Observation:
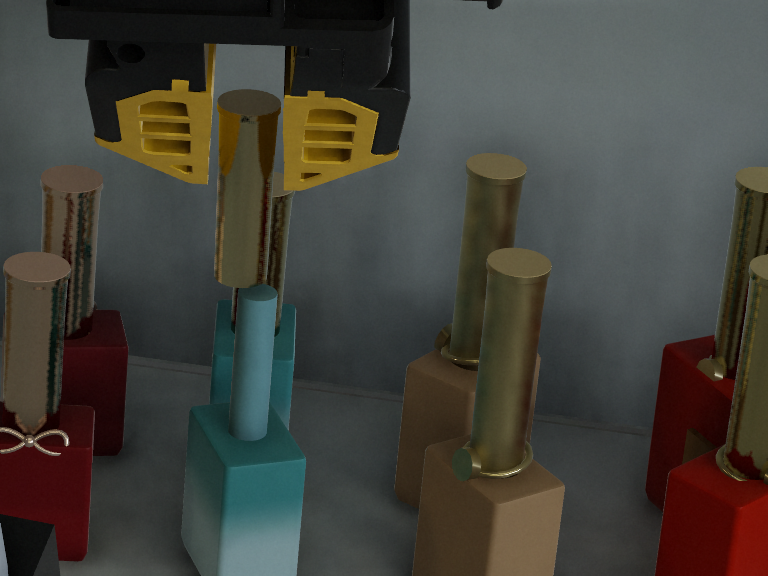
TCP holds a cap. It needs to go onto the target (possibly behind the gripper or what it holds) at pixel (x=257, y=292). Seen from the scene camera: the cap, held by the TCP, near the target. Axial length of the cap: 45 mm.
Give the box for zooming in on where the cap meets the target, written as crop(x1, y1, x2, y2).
crop(160, 120, 370, 330)
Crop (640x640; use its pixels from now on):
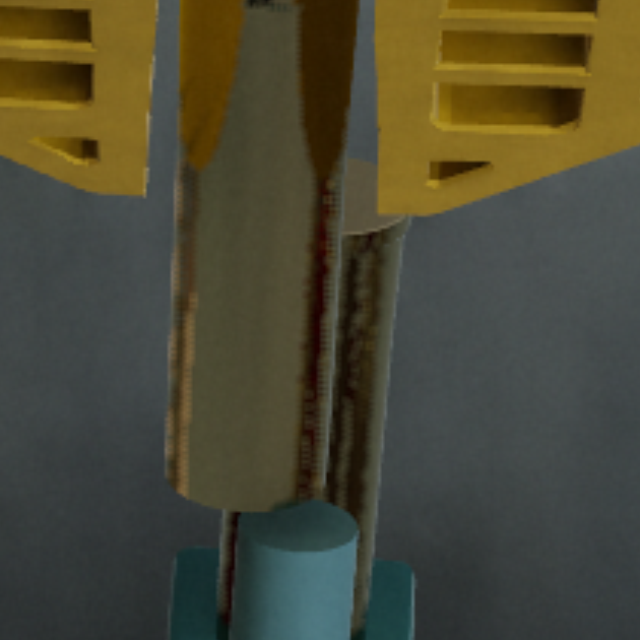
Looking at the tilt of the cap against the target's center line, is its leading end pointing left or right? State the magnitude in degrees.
Right, 1°
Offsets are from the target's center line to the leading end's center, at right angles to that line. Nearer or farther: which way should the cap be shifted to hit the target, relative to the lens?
Nearer
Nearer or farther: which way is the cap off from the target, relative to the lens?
Farther
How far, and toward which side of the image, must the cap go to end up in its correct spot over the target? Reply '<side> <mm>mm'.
right 4.3mm
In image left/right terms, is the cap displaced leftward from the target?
Yes
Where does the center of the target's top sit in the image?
(298, 524)
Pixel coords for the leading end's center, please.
(245, 475)
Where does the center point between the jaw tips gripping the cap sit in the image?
(264, 132)
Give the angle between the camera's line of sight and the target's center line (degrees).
63°
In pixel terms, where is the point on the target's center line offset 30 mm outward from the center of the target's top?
(325, 172)
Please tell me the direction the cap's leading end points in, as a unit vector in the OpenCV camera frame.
[-0.07, 0.89, 0.46]
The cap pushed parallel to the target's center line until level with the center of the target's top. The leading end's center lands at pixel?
(244, 496)
